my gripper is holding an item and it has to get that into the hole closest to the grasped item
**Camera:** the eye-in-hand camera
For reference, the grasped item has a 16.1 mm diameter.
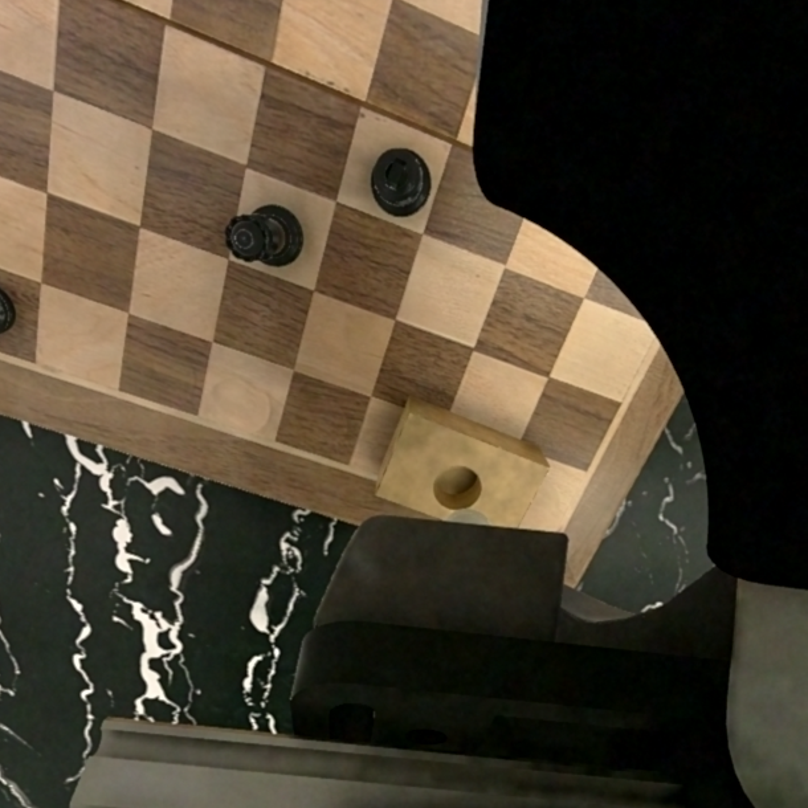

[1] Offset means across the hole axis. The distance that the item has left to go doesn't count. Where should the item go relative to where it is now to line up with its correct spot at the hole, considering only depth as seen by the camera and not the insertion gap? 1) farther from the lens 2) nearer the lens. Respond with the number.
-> 1
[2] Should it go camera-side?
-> No.
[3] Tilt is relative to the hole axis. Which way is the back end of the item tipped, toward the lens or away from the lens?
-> Toward the lens
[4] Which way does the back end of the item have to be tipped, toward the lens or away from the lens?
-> Away from the lens
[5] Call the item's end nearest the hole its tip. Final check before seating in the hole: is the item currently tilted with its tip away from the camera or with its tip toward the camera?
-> It is tilted with its tip 7° away from the camera.
